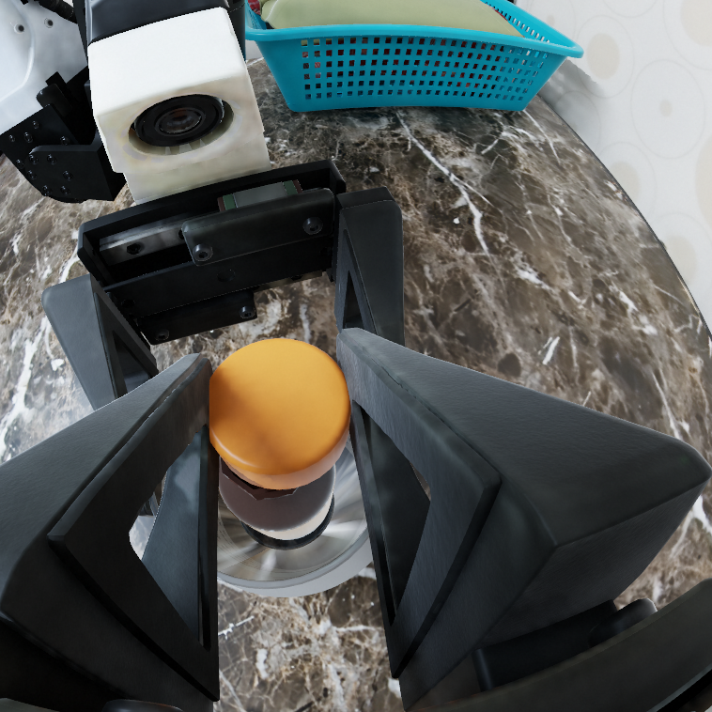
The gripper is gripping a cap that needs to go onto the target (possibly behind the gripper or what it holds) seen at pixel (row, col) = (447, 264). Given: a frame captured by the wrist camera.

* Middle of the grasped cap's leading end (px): (281, 423)
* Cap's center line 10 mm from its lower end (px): (276, 406)
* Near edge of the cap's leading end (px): (302, 485)
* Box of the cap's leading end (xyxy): [215, 365, 349, 489]
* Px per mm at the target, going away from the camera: 3.4
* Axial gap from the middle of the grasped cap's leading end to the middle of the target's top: 16.5 mm
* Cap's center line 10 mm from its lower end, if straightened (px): (277, 409)
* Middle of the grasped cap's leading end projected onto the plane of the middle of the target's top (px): (285, 442)
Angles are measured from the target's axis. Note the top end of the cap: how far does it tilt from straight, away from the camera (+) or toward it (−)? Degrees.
4°
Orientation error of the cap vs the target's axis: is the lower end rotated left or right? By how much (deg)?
0 degrees
